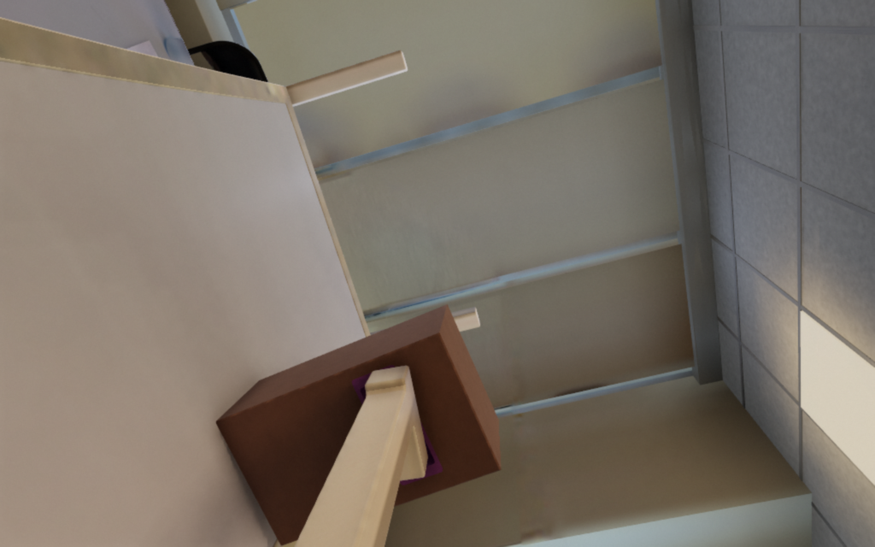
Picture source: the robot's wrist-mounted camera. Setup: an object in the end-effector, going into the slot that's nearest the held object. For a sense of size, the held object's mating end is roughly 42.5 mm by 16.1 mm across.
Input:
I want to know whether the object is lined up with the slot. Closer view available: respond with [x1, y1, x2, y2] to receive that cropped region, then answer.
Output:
[190, 240, 490, 540]
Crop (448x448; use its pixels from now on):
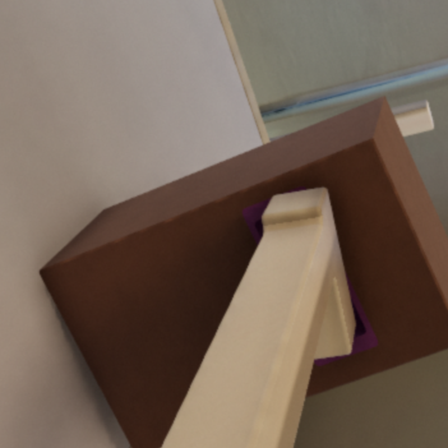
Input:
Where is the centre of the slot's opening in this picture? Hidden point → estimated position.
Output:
[310, 278]
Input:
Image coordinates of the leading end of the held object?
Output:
[314, 259]
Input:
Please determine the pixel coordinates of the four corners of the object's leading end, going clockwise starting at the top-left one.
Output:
[271, 194], [327, 185], [357, 324], [302, 331]
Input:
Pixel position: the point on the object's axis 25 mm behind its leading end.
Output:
[301, 304]
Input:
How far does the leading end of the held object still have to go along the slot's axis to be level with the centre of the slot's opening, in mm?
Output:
2 mm
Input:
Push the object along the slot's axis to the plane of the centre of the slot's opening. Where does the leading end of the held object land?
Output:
[315, 257]
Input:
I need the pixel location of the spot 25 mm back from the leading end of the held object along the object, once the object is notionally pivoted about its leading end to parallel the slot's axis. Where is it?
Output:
[299, 304]
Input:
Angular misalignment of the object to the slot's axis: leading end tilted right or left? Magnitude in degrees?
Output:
1° left
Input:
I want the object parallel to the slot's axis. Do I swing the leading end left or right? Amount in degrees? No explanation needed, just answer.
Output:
1° right
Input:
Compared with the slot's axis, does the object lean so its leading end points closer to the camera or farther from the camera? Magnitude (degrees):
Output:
1° farther
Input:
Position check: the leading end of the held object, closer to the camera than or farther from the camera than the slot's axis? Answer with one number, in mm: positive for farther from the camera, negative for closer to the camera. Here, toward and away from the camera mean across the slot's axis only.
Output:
-7
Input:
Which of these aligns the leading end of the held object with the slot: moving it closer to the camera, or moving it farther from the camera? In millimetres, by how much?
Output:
7 mm farther
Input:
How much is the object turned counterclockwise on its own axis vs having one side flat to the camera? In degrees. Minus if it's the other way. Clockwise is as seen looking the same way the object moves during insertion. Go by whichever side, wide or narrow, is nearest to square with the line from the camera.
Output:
+27
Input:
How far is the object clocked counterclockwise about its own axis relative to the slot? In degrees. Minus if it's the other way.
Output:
-13
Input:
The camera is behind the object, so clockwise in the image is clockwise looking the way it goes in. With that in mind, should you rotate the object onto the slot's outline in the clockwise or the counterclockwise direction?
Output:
Rotate it in the counterclockwise direction.
